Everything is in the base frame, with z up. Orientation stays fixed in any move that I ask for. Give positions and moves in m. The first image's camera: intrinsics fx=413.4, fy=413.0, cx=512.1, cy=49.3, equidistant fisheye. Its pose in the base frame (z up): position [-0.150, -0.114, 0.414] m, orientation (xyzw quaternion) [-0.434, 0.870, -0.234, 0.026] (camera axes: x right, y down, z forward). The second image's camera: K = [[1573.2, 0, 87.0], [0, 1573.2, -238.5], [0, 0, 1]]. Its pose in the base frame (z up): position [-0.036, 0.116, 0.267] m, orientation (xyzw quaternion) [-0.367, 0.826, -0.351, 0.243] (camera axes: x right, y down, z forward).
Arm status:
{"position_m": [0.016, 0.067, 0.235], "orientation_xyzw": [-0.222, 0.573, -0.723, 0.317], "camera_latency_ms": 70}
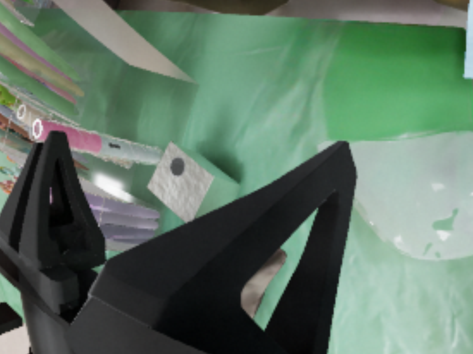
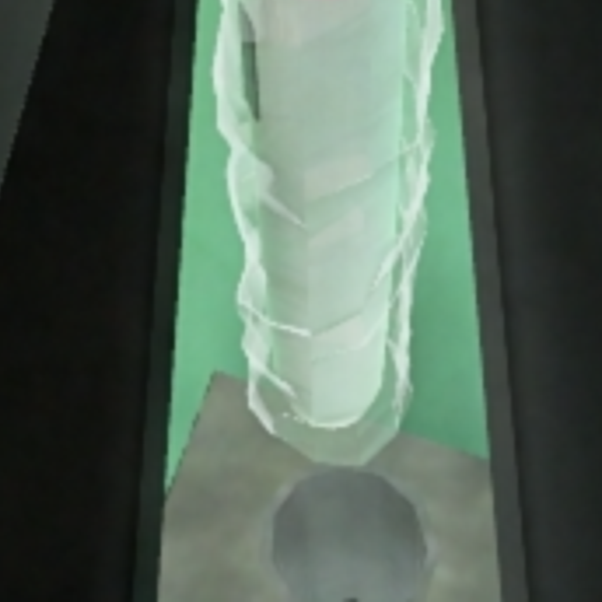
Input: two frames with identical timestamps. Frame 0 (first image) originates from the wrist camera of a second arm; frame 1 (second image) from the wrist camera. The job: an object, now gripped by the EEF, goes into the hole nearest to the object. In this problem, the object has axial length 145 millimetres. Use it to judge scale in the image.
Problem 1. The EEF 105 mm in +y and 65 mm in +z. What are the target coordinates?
[0.016, 0.172, 0.300]
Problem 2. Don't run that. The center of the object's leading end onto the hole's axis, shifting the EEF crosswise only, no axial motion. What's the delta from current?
[-0.002, 0.001, 0.000]
